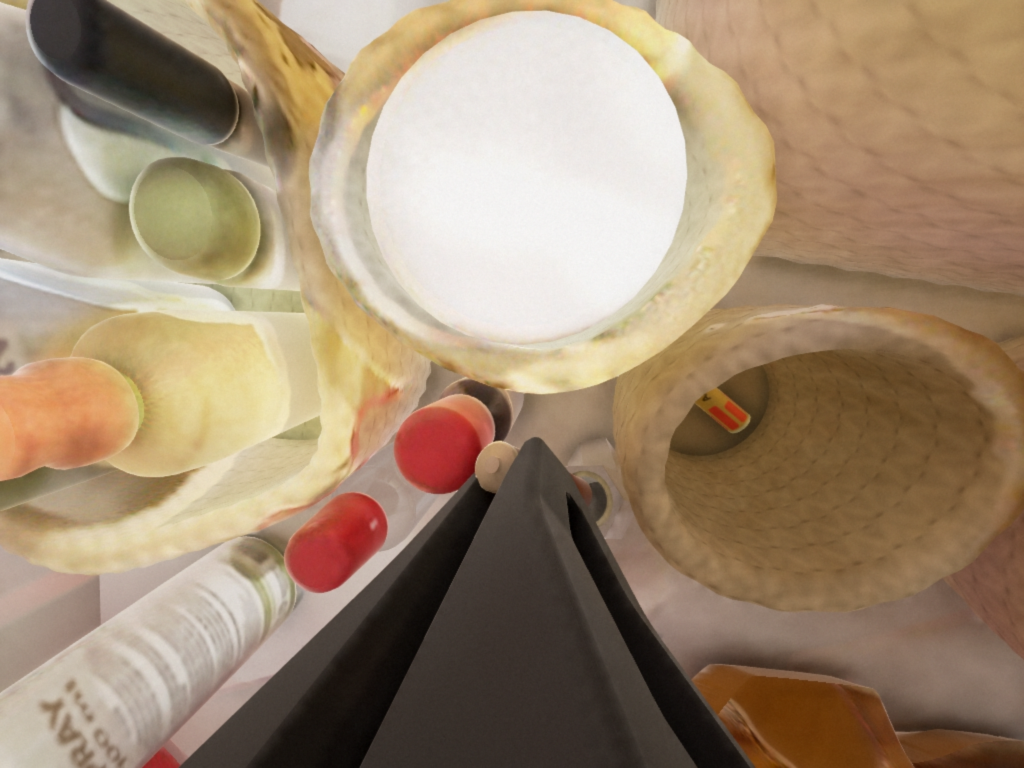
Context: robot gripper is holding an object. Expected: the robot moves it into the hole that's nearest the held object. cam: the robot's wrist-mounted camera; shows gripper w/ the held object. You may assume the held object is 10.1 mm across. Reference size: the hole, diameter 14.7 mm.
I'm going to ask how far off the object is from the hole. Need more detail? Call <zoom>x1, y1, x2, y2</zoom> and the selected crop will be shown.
<zoom>540, 460, 660, 580</zoom>
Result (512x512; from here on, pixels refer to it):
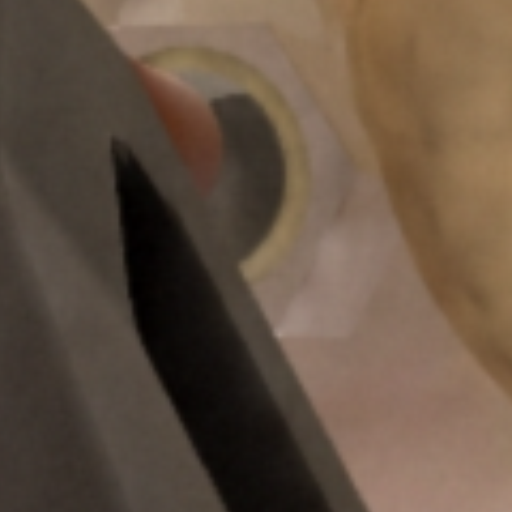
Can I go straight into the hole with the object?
Not yet. Move the object 1.7 mm to the far side. Then guide it straight in.
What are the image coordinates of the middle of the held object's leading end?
[153, 151]
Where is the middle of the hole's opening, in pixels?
[187, 171]
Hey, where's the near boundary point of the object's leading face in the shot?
[224, 170]
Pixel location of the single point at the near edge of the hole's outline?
[284, 197]
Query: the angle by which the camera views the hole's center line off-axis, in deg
21
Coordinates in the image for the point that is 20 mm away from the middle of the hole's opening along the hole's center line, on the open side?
[78, 142]
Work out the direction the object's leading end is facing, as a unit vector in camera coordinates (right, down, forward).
[0.50, 0.37, 0.78]
